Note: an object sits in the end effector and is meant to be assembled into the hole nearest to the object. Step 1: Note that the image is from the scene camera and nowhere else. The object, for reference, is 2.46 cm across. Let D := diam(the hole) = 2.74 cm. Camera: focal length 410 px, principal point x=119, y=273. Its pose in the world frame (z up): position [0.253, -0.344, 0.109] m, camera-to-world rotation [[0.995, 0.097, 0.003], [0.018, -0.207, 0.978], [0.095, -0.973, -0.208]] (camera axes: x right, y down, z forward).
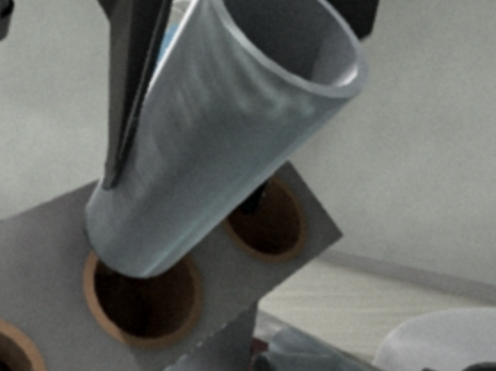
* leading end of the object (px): x=133, y=230
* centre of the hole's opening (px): x=146, y=284
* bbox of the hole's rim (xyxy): [93, 234, 194, 338]
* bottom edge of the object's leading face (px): x=135, y=278
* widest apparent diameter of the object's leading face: 105 px
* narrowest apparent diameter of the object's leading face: 83 px
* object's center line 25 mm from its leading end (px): x=184, y=163
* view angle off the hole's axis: 29°
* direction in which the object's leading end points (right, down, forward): [-0.35, 0.40, 0.85]
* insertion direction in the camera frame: [-0.32, 0.33, 0.89]
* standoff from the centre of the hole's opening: 8.9 mm
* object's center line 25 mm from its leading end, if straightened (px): x=182, y=172
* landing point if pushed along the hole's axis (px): x=120, y=244
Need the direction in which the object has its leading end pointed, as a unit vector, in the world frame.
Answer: [-0.30, 0.74, -0.60]
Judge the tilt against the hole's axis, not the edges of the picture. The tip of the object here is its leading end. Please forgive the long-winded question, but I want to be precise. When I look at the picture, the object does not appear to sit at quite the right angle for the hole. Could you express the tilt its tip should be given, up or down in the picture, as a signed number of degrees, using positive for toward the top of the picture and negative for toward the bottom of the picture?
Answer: +5°
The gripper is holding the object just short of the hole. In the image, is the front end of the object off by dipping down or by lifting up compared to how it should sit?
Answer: down
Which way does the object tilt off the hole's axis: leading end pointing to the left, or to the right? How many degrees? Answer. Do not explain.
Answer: 1° left
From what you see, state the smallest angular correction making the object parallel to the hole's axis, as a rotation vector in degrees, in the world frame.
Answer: [5, 1, -2]
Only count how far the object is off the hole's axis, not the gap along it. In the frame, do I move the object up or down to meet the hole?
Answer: down
